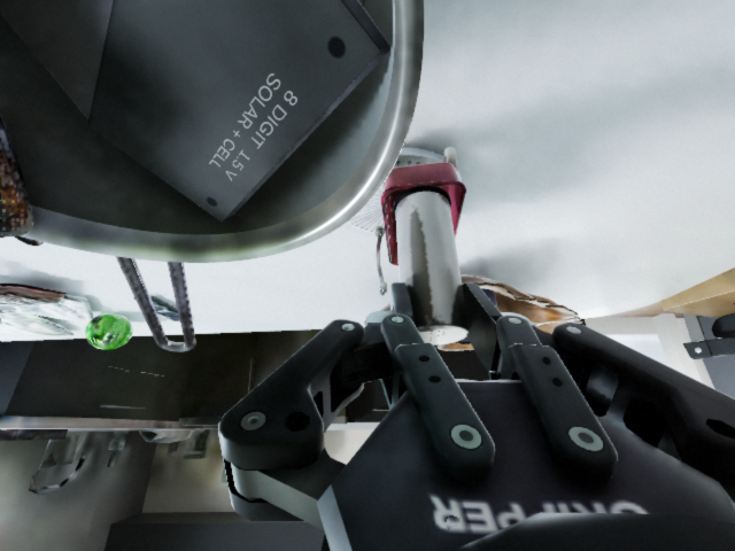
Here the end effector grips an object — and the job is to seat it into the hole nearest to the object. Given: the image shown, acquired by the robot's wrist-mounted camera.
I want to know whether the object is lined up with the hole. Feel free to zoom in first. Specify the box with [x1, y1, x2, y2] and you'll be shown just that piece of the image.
[200, 10, 630, 440]
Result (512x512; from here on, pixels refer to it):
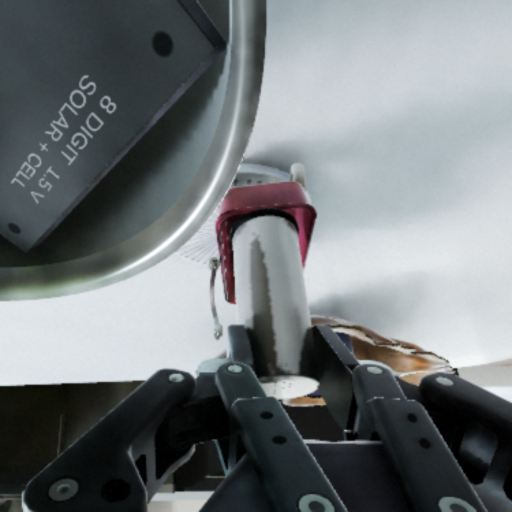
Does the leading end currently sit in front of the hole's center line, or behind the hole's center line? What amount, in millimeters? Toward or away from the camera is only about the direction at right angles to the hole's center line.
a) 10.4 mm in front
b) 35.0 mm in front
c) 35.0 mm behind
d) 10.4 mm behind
b
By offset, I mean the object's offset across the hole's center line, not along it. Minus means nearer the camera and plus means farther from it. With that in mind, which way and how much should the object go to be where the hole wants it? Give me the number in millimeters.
+35.0 mm
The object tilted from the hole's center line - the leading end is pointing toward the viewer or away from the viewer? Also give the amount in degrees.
away, 4°
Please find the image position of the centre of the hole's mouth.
(263, 265)
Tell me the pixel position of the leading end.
(263, 231)
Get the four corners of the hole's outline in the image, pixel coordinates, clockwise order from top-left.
(218, 216), (314, 207), (294, 299), (229, 303)
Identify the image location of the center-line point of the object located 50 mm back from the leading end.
(272, 318)
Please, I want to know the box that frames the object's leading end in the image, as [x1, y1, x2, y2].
[230, 207, 298, 252]
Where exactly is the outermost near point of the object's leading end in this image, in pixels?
(261, 207)
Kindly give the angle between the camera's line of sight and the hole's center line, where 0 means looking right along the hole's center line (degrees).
59°
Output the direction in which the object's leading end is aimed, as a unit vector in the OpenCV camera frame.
[0.00, -0.88, 0.48]
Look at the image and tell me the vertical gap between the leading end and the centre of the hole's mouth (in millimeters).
1.7 mm
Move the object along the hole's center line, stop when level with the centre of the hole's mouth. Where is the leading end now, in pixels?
(263, 228)
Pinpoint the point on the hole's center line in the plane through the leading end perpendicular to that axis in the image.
(263, 267)
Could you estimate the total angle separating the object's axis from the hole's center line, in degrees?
4°
